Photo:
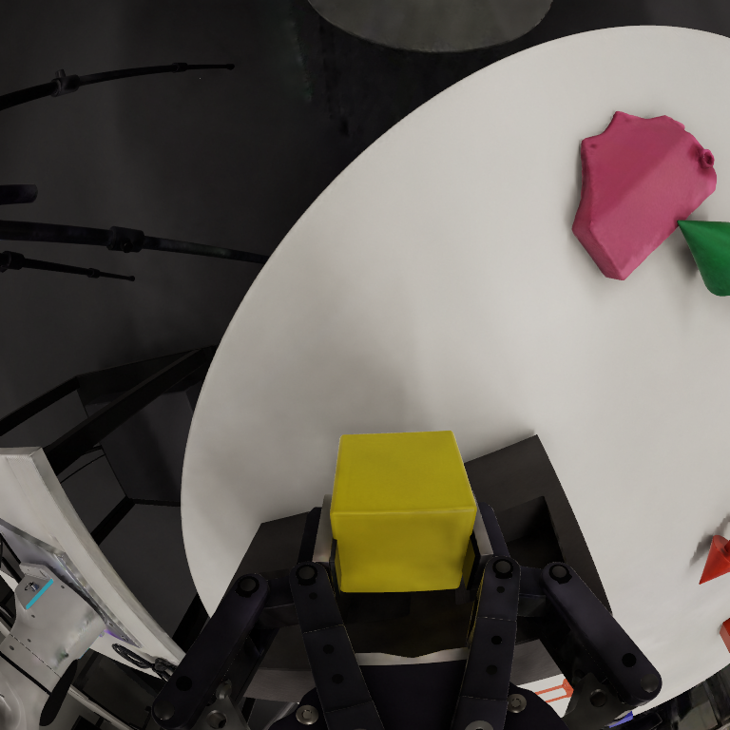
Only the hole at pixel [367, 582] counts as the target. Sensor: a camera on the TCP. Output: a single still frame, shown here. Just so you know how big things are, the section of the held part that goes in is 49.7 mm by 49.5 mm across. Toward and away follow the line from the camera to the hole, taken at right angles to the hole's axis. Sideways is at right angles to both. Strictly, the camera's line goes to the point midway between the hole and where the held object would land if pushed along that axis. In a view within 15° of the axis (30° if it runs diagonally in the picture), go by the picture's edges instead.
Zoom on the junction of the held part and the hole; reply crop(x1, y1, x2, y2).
crop(240, 320, 650, 730)
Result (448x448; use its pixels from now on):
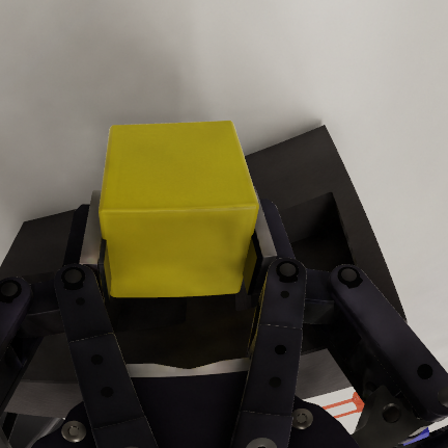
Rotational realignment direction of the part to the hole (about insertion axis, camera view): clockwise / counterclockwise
clockwise
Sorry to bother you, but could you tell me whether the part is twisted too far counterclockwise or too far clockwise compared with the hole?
Counterclockwise
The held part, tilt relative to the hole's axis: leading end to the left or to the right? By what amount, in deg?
20° left
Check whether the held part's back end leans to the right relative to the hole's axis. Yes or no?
Yes
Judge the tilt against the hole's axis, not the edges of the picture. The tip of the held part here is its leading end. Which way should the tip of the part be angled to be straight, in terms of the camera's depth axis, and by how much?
Toward the camera, 17°
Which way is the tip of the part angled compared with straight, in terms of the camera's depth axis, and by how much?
Away from the camera, 17°
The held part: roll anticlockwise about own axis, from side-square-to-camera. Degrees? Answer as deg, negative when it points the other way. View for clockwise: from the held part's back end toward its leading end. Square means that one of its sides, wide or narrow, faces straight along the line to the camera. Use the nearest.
4
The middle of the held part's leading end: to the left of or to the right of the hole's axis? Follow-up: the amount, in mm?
21.9 mm right
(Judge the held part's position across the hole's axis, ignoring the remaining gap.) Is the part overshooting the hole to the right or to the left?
right
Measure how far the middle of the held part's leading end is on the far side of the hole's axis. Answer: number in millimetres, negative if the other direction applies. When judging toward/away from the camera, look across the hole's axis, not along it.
-16.9
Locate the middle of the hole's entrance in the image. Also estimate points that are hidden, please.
[139, 287]
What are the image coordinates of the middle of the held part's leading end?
[173, 251]
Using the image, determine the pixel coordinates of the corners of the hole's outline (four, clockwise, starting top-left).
[104, 258], [191, 238], [185, 322], [82, 335]
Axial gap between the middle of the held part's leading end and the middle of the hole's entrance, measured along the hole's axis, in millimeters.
21.8 mm
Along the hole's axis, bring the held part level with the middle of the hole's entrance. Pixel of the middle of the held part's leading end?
[192, 279]
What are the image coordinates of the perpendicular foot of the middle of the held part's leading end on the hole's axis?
[117, 259]
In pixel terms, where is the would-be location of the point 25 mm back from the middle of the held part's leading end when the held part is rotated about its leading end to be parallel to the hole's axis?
[146, 211]
